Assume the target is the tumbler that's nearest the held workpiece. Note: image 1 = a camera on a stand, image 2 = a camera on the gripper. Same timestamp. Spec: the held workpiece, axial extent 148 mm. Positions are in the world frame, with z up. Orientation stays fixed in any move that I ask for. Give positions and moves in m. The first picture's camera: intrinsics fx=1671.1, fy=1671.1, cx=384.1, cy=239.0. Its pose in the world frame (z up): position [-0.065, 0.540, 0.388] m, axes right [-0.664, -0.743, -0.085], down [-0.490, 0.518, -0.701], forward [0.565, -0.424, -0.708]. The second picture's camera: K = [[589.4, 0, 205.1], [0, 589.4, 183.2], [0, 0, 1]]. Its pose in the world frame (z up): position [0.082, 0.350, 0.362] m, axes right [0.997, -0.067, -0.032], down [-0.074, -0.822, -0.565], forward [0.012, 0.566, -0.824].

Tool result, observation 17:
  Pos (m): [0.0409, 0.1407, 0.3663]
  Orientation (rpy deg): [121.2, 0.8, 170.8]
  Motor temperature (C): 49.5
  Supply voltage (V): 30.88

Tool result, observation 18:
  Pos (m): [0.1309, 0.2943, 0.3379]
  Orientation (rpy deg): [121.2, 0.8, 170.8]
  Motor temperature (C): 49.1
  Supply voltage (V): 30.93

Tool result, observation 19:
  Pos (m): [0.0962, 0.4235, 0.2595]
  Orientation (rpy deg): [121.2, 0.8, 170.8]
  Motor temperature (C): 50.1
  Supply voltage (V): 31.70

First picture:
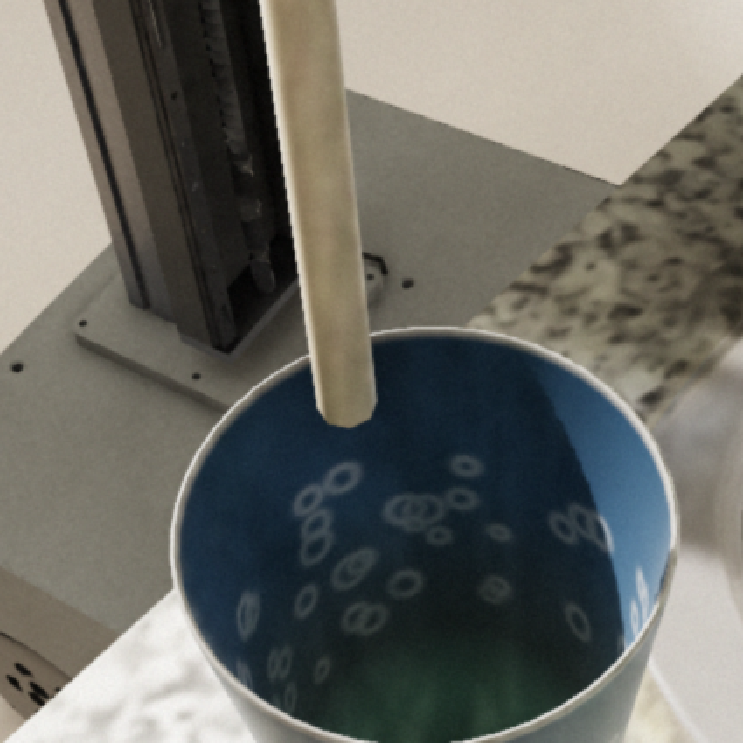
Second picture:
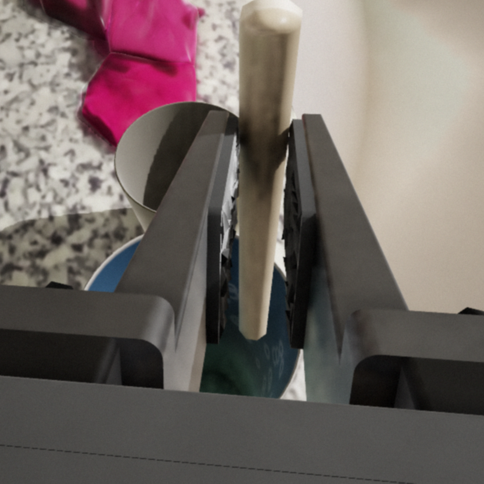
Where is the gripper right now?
[0.0962, 0.4235, 0.2595]

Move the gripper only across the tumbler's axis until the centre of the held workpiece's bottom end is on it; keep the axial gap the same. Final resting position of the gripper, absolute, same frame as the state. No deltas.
[0.0711, 0.4284, 0.2595]
